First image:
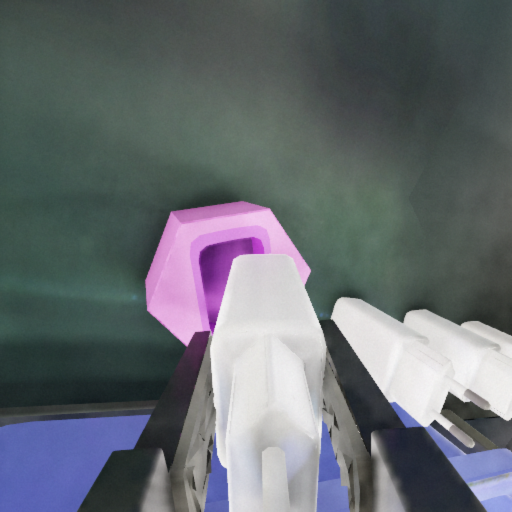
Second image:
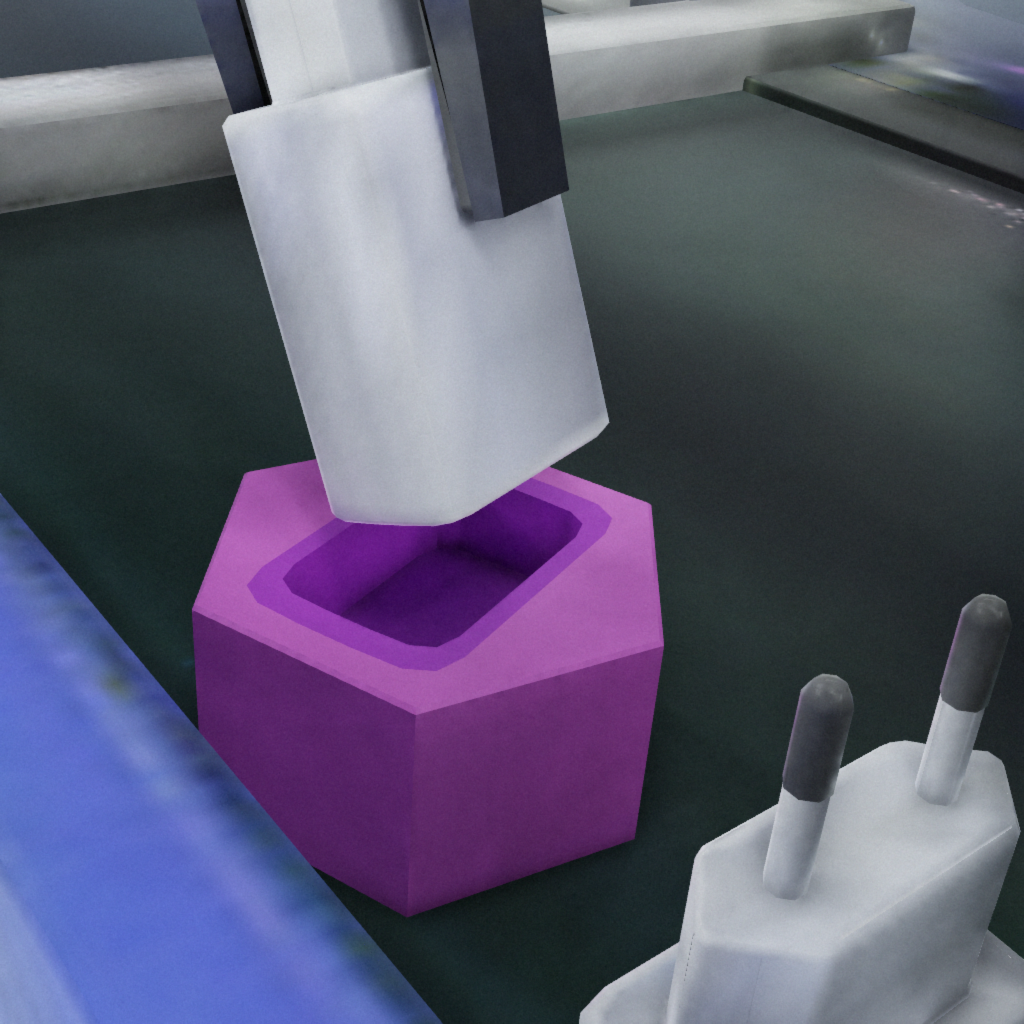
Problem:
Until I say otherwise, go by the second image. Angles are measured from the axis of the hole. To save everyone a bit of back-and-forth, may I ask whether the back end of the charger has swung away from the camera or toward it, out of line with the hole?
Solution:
Away
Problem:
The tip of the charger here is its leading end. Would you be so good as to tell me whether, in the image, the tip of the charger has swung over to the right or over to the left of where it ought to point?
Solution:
It has swung 16.7° over to the right.
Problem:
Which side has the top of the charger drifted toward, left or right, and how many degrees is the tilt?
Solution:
Left, 16.7°
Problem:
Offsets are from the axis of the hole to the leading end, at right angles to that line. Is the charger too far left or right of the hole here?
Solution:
right
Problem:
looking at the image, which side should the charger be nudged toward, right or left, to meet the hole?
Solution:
left
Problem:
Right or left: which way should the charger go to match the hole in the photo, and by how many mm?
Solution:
Left, 5 mm
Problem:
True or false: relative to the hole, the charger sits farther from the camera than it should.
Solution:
False
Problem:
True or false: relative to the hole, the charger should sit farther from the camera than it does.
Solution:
True
